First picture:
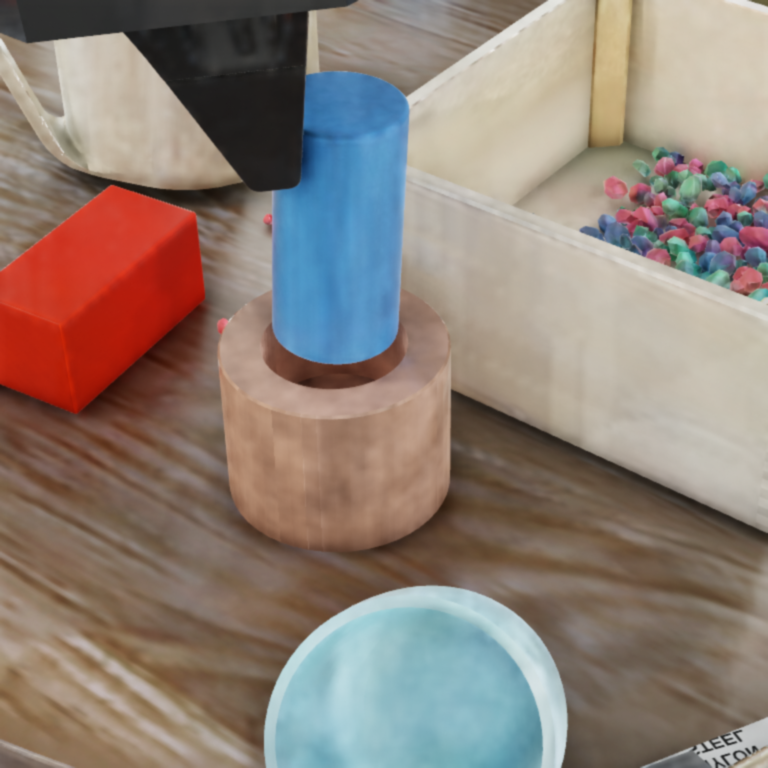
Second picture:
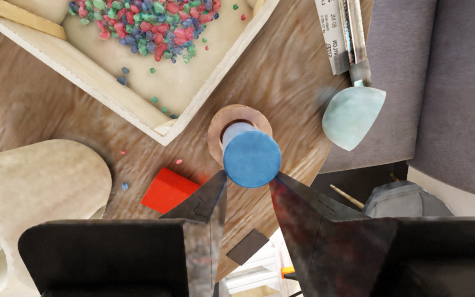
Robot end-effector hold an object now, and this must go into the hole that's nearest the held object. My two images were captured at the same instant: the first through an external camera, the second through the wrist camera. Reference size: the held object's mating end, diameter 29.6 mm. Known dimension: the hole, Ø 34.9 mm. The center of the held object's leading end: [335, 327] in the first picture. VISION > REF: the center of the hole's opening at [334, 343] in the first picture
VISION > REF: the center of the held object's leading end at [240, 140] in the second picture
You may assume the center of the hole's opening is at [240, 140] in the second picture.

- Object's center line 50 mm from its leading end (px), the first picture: [341, 142]
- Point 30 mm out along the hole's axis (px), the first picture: [329, 237]
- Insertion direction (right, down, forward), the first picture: [0.02, 0.78, 0.62]
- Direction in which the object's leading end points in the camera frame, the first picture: [-0.04, 0.79, 0.61]
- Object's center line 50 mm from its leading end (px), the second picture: [250, 155]
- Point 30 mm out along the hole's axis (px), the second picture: [245, 149]
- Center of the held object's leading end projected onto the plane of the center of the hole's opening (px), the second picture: [240, 139]
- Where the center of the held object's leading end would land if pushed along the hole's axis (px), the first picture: [335, 342]

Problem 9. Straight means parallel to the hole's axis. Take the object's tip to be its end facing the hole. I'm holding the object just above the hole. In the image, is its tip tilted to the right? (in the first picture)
No

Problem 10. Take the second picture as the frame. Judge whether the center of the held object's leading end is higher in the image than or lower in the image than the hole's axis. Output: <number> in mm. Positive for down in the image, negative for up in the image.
-0.4
